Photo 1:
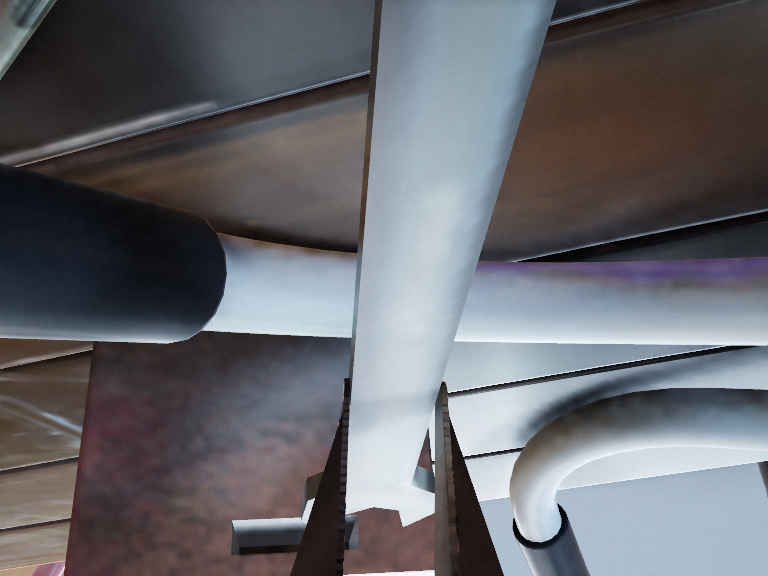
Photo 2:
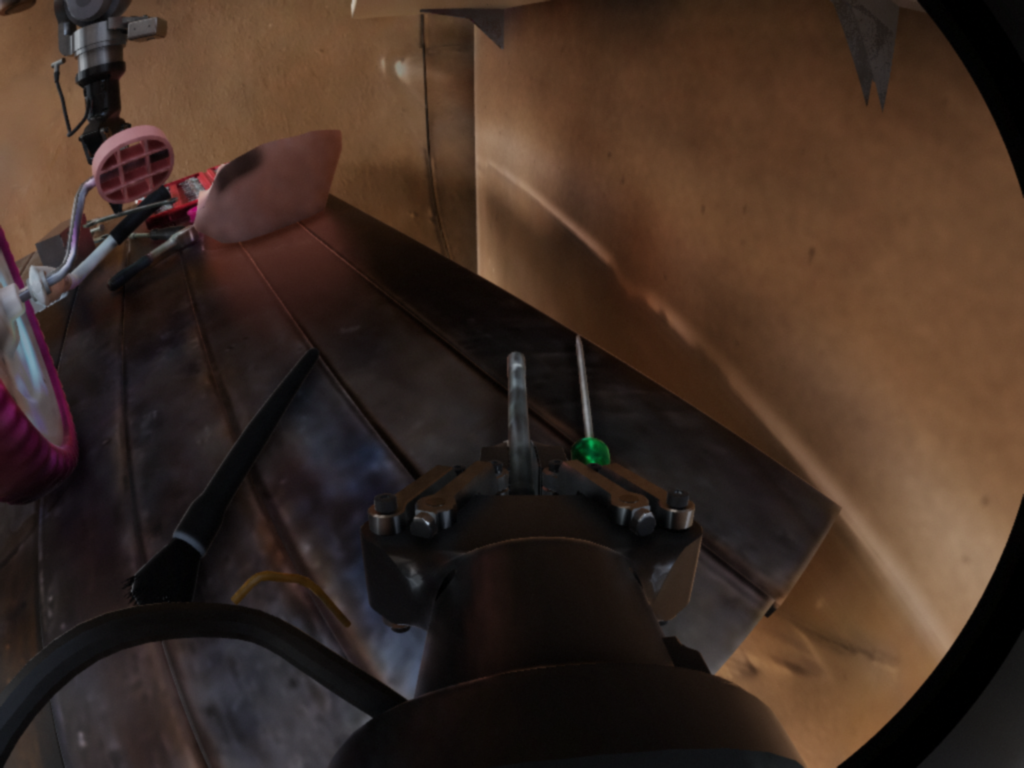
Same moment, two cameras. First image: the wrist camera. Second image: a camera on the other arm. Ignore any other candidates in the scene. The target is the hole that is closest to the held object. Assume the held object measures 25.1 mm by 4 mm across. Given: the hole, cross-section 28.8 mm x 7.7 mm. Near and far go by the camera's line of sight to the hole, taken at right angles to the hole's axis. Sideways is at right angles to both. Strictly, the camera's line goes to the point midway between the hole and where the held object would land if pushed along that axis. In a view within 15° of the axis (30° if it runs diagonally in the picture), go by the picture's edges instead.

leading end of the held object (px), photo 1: (367, 519)
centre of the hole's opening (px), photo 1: (295, 534)
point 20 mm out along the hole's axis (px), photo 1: (296, 513)
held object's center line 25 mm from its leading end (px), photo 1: (376, 474)
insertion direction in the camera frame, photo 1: [-0.10, 0.50, 0.86]
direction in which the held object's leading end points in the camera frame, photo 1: [-0.08, 0.54, 0.83]
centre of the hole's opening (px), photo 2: (72, 231)
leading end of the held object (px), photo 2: (84, 224)
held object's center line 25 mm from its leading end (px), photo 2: (99, 220)
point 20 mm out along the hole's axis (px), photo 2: (82, 227)
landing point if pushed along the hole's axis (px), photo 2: (67, 231)
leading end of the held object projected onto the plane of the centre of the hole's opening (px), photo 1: (354, 553)
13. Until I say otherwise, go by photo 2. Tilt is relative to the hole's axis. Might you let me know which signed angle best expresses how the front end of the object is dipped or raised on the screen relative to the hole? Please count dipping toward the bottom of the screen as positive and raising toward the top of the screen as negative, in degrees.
-3°
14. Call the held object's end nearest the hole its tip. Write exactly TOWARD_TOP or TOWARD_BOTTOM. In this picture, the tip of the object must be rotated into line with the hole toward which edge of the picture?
TOWARD_BOTTOM
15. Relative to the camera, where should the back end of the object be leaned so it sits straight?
Toward the camera
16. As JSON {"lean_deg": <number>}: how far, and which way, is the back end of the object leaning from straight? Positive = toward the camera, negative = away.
{"lean_deg": -2}
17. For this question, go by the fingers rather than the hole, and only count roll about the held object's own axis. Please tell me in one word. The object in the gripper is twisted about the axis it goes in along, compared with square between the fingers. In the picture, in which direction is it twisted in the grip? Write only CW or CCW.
CCW
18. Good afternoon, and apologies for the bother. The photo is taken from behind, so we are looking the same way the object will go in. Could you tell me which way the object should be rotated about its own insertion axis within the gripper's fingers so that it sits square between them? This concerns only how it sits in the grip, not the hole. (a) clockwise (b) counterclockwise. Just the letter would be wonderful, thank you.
a
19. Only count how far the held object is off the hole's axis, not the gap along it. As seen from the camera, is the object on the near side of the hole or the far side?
near
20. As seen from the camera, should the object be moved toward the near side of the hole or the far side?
far
